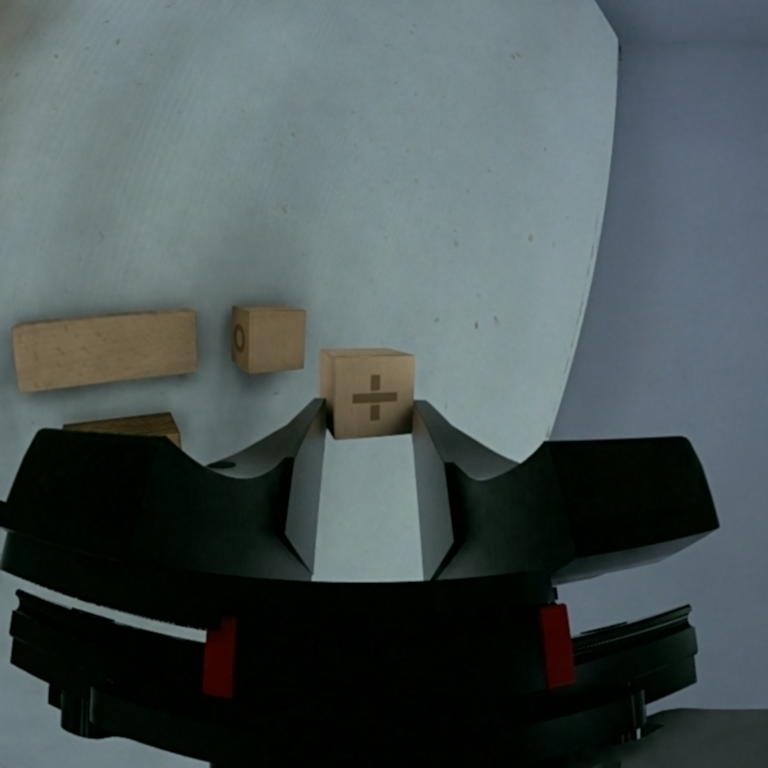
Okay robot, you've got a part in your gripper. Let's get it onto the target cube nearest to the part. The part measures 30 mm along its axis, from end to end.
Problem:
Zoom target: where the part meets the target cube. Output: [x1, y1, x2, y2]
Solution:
[170, 190, 440, 460]
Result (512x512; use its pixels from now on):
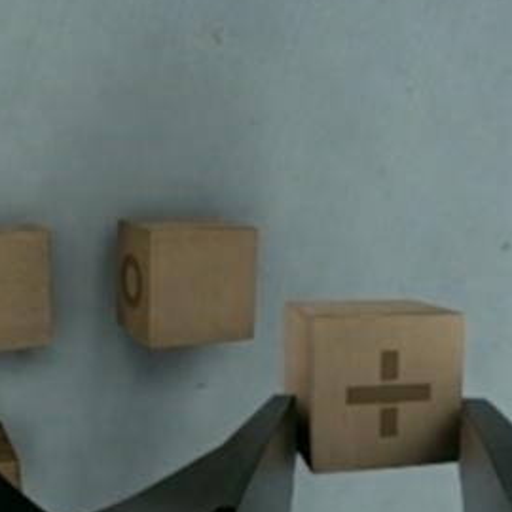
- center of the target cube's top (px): [205, 287]
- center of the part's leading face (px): [349, 366]
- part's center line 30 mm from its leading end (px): [389, 393]
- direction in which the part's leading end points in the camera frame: [-0.32, -0.17, 0.93]
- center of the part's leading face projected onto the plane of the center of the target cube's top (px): [263, 326]
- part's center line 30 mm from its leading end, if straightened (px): [436, 406]
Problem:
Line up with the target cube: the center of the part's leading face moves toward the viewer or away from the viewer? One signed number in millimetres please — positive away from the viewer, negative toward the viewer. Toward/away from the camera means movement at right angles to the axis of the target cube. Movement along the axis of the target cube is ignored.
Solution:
-20.5
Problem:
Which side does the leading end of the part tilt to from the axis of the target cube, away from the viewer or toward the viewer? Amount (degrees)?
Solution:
away, 20.7°
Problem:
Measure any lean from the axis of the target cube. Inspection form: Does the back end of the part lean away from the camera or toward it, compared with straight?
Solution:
The back end leans 20.7° toward the camera.
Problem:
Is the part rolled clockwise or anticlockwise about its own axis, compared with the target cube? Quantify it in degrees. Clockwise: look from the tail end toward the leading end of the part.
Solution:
anticlockwise, 0.8°
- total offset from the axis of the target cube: 20.7 mm
